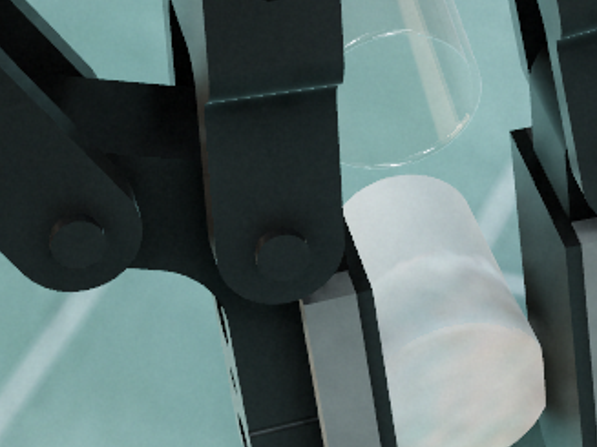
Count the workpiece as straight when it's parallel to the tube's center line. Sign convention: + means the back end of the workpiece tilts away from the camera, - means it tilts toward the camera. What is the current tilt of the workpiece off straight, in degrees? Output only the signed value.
-4
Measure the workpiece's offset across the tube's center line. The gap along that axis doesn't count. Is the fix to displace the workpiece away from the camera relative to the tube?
No
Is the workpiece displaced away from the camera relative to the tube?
Yes
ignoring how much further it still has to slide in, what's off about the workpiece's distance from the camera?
it's too far
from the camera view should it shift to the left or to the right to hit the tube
to the right
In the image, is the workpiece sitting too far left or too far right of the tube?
Left
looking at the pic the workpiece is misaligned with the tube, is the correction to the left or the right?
to the right
